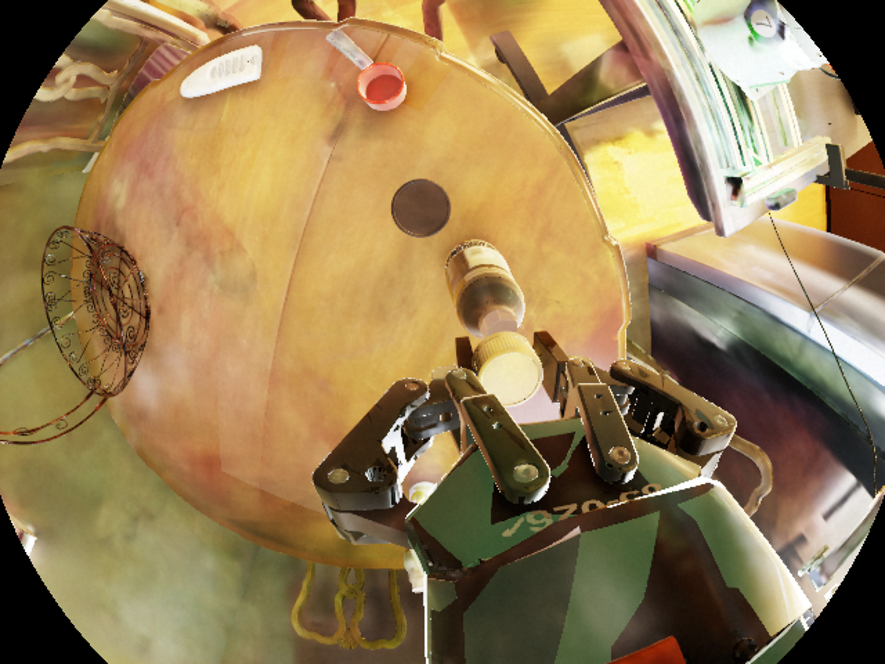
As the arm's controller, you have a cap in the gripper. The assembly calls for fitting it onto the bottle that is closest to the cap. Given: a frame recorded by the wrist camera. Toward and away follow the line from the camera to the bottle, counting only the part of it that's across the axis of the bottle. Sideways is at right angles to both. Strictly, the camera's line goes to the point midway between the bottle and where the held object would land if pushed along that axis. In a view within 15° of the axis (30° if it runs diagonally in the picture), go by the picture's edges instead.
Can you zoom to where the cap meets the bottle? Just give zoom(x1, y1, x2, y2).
zoom(410, 280, 550, 420)
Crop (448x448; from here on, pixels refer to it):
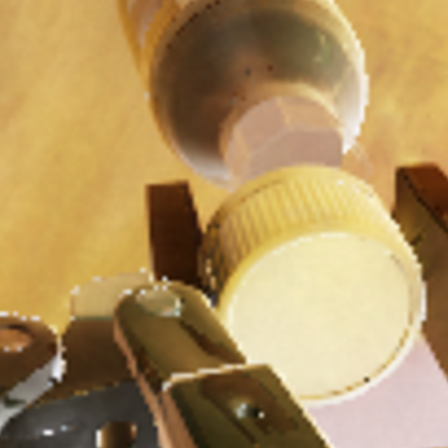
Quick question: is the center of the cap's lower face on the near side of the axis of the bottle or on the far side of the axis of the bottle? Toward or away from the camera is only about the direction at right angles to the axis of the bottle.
Near side
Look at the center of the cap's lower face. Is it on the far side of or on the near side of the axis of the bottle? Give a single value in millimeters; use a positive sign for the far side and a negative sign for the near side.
-7.8
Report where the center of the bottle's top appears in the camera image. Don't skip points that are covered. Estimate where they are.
[305, 185]
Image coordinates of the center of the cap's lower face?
[297, 259]
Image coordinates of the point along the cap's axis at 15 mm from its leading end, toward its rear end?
[316, 306]
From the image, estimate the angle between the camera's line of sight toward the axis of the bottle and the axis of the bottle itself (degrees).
27.7
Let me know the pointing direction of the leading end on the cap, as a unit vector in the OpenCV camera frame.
[-0.03, -0.39, 0.92]
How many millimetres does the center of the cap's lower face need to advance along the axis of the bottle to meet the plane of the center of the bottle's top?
37.5 mm
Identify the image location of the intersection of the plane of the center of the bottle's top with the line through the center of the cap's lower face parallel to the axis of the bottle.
[262, 165]
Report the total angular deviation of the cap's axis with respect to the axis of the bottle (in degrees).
1.2
